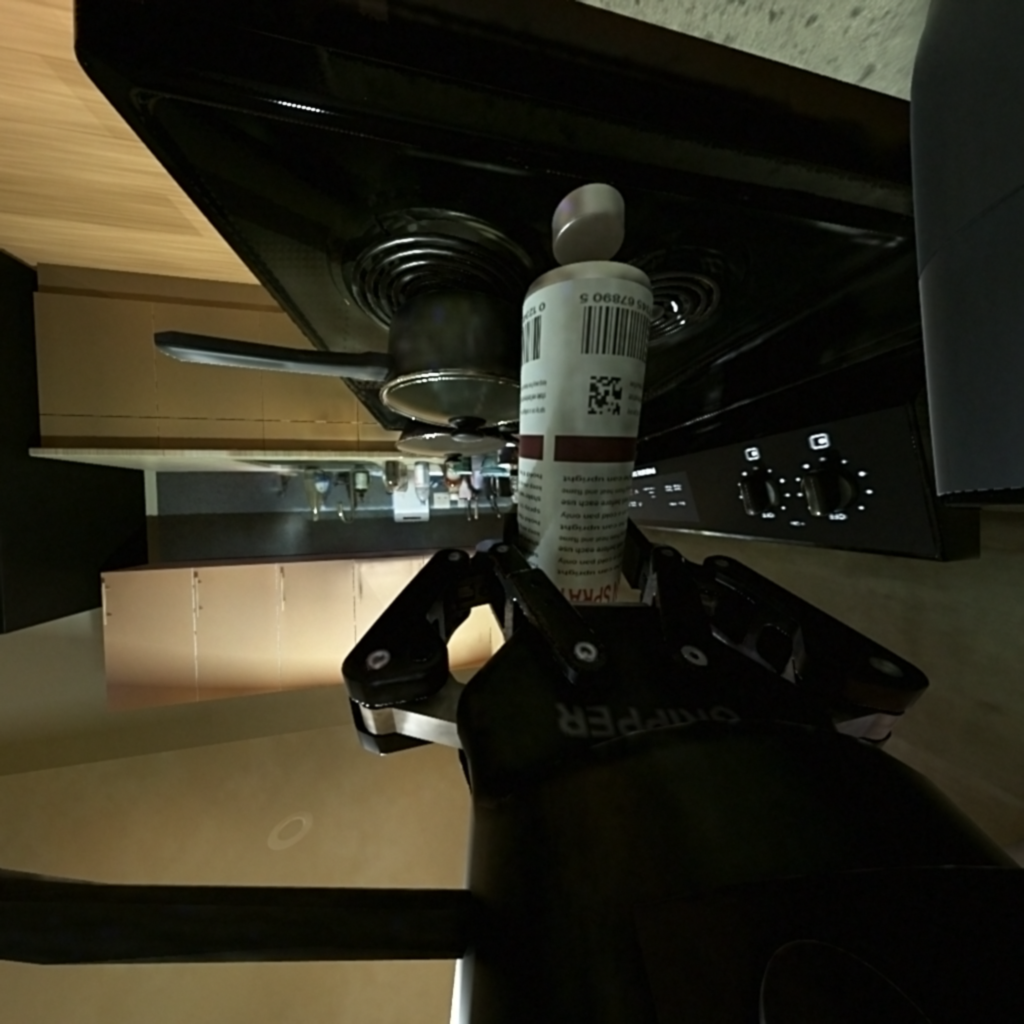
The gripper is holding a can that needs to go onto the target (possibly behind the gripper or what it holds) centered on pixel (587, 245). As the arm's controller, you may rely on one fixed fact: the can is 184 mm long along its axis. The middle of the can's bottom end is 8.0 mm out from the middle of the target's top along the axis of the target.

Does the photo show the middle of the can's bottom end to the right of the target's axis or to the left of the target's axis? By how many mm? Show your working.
Leading end at [586, 292], target at [587, 245]
Gap along the axis ≈ 8.0 mm
Pushed straight on, it lands at [586, 273]
Its miss has a component of 2.3 px to the left
Scale that way ≈ 2.64 px/mm
Offset = 2.3 / 2.64 = 0.9 mm
Answer: left, 0.9 mm

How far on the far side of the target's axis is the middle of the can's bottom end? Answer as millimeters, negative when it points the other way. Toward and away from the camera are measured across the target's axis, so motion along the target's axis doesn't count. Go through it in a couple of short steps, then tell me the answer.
Leading end at [586, 292], target at [587, 245]
Gap along the axis ≈ 8.0 mm
Pushed straight on, it lands at [586, 273]
Its miss has a component of 26.9 px further from the camera
Scale that way ≈ 1.94 px/mm
Offset = 26.9 / 1.94 = 13.9 mm
Answer: 13.9

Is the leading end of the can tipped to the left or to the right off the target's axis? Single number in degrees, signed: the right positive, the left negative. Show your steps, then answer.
Leading end at [586, 292]
50 mm back along its center line: [577, 416]
If it were straight, that would be at [588, 411]
The difference has a component of 11.8 px to the left
At about 2.33 px/mm, that's 11.8 / 2.33 = 5.1 mm
Its back end leans asin(5.1 / 50) = 6° that way, so its leading end points to the right
Answer: 6

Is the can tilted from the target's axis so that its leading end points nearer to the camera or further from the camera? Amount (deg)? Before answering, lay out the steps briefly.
If it were straight, the can would be seen about 56° from end-on
It's seen about 69° from end-on
Its back end leans 69 - 56 = 13° further from the camera, so its leading end points nearer to the camera
Answer: nearer, 13 degrees

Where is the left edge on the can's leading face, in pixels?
[527, 297]

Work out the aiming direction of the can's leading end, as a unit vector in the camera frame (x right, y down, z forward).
[0.02, -0.97, -0.24]

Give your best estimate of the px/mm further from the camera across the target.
2.2
